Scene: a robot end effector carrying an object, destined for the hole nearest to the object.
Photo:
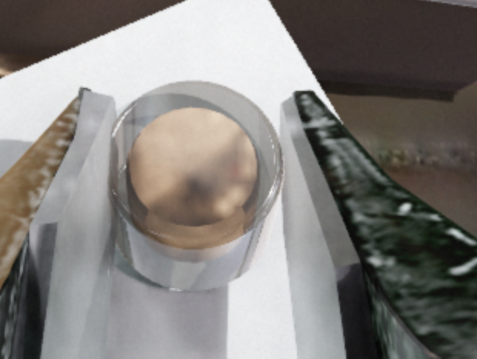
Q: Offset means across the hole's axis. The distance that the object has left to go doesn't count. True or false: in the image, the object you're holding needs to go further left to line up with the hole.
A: True

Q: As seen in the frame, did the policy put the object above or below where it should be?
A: Below

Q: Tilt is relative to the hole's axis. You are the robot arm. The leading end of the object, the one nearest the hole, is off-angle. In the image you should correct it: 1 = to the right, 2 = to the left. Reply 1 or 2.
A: 2

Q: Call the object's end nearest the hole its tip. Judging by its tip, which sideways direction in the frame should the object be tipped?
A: Left

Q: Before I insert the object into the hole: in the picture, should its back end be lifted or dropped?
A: Dropped

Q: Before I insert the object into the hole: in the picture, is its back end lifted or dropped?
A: Lifted

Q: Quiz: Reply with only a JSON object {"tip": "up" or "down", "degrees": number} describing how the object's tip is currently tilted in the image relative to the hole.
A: {"tip": "down", "degrees": 8}
